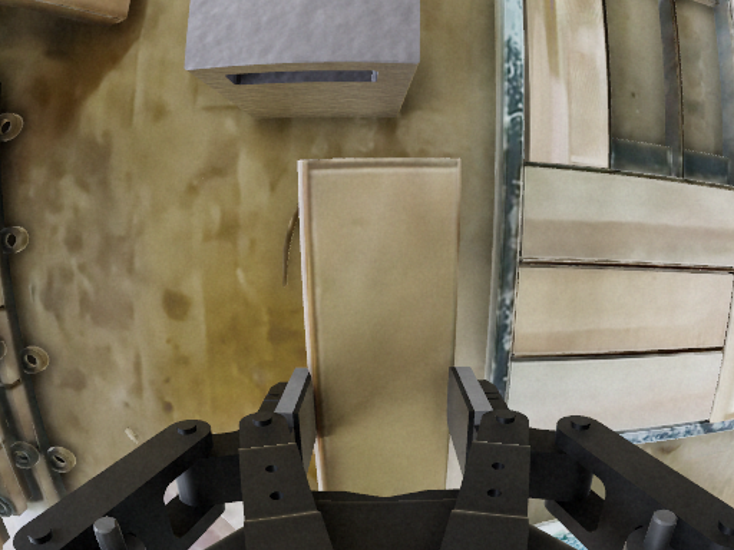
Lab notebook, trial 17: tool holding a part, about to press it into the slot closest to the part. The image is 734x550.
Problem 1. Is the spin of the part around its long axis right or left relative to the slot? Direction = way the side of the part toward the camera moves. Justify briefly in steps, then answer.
Across its leading end, its midline runs from [299, 160] to [454, 158]
Matched to the slot, that would run from [299, 159] to [461, 158]
So it's rolled about 16° right
Answer: right

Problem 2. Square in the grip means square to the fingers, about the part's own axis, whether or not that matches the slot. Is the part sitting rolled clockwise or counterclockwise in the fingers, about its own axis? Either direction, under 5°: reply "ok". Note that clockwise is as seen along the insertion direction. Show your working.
Across its leading end, its midline runs from [299, 160] to [454, 158]
Square in the fingers, that would run from [300, 159] to [461, 158]
So it's rolled about 17° clockwise
Answer: clockwise

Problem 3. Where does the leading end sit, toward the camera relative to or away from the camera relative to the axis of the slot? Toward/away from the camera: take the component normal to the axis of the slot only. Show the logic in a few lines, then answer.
Leading end at [381, 158], slot at [302, 76]
Gap along the axis ≈ 31.0 mm
Pushed straight in, it lands at [382, 57]
Its miss has a component of 20.4 px toward the camera
Scale that way ≈ 0.83 px/mm
Offset = 20.4 / 0.83 = 24.6 mm
Answer: toward

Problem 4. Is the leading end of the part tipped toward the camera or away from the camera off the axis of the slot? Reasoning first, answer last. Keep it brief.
If it were straight, the part would be seen about 85° from end-on
It's seen about 90° from end-on
Its tail end leans 90 - 85 = 5° away from the camera, so its leading end points toward the camera
Answer: toward

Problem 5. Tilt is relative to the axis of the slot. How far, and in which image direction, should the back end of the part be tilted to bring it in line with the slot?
2° to the left

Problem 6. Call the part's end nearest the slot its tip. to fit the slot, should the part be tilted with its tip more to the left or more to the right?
right
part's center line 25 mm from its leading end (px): [381, 241]
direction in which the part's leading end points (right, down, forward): [0.00, -0.96, -0.30]
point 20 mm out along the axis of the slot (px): [300, 132]
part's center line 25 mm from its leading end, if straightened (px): [379, 242]
